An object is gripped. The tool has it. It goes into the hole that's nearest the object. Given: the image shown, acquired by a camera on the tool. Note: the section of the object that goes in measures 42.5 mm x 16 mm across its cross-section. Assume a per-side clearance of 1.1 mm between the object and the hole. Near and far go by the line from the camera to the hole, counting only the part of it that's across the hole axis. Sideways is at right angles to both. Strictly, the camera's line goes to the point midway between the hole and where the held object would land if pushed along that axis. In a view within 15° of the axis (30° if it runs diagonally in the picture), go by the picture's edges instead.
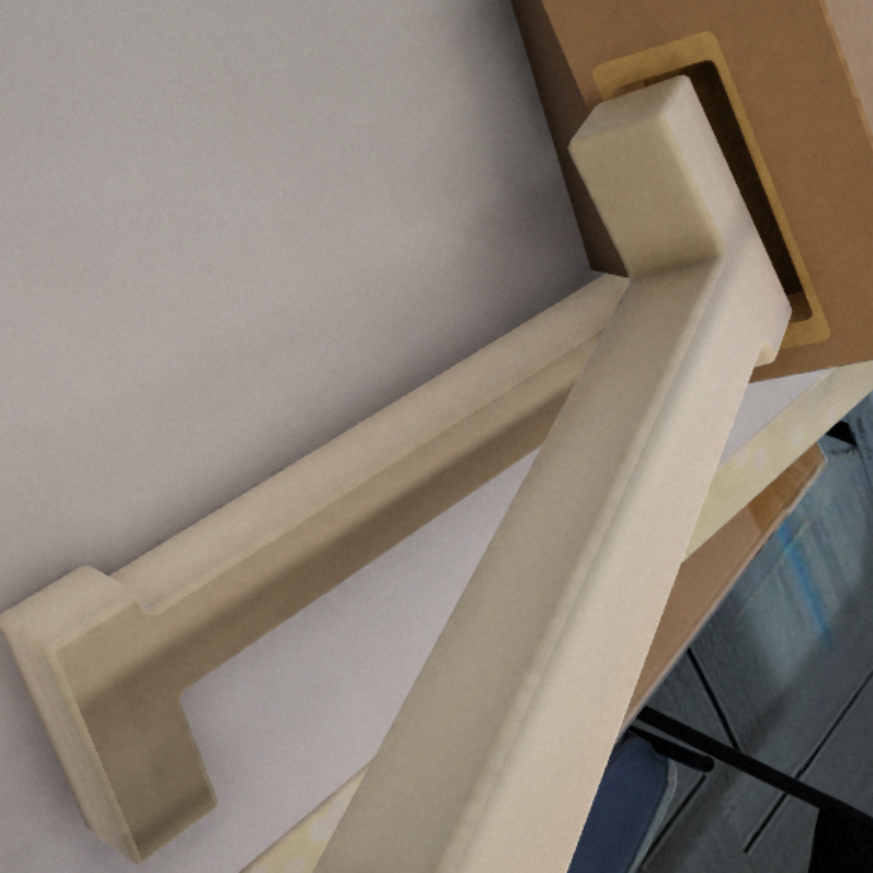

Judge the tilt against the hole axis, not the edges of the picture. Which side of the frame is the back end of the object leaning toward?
Right
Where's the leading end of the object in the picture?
[697, 209]
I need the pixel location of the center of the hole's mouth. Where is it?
[713, 205]
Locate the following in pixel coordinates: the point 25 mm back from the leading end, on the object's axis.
[657, 287]
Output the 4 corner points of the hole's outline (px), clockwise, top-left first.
[609, 89], [712, 57], [814, 318], [714, 339]
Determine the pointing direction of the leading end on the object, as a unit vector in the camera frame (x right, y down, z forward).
[0.25, -0.53, 0.81]
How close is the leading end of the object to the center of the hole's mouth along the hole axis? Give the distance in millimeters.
3 mm
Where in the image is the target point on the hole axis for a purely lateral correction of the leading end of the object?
[707, 214]
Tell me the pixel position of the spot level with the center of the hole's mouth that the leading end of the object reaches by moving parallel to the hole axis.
[703, 200]
